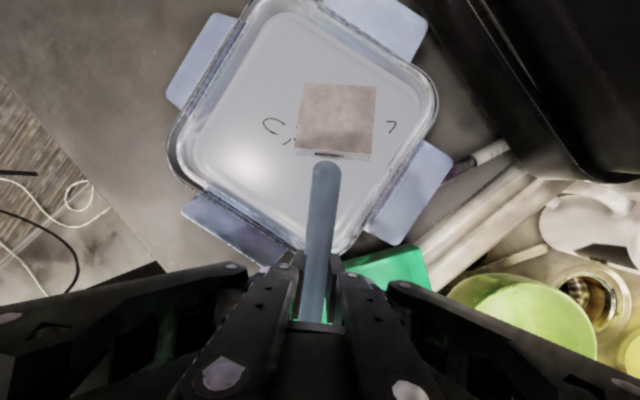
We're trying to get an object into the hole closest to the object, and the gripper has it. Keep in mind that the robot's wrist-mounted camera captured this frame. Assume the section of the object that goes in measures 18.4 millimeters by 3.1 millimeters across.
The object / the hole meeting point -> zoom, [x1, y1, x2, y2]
[260, 120, 410, 270]
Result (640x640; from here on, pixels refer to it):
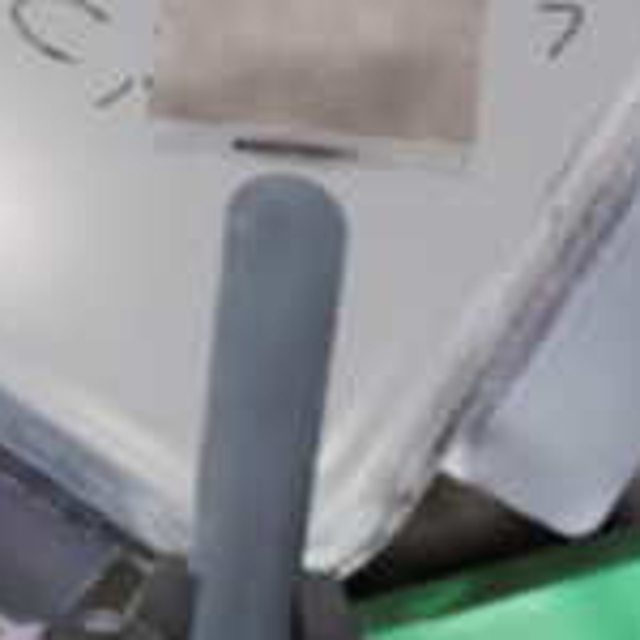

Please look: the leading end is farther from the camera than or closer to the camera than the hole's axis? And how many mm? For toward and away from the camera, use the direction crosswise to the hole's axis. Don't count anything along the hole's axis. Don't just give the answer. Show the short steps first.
Leading end at x=292, y=176, hole at x=295, y=149
Gap along the axis ≈ 4.2 mm
Pushed straight in, it lands at x=295, y=150
Its miss has a component of 1.1 px farther from the camera
Scale that way ≈ 2.72 px/mm
Offset = 1.1 / 2.72 = 0.4 mm
So: farther, 0.4 mm

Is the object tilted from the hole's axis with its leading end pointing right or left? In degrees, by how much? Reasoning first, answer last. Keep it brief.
Leading end at x=292, y=176
50 mm back along its center line: x=254, y=512
If it were straight, that would be at x=252, y=515
The difference has a component of 2.0 px right
At about 7.35 px/mm, that's 2.0 / 7.35 = 0.3 mm
Its rear end leans asin(0.3 / 50) = 0° that way
So: 0°

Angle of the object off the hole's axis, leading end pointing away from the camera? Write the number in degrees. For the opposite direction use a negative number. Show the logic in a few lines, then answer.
If it were straight, the object would be seen about 68° from end-on
It's seen about 63° from end-on
Its rear end leans 68 - 63 = 5° closer to the camera, so its leading end points farther from the camera
So: 5

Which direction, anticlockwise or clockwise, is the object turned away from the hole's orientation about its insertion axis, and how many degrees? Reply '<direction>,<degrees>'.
clockwise,18

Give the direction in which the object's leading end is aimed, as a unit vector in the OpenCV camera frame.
[0.11, -0.95, 0.29]

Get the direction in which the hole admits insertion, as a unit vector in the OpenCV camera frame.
[0.12, -0.97, 0.21]

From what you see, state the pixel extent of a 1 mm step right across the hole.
6.7

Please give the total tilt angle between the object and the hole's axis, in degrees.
5°
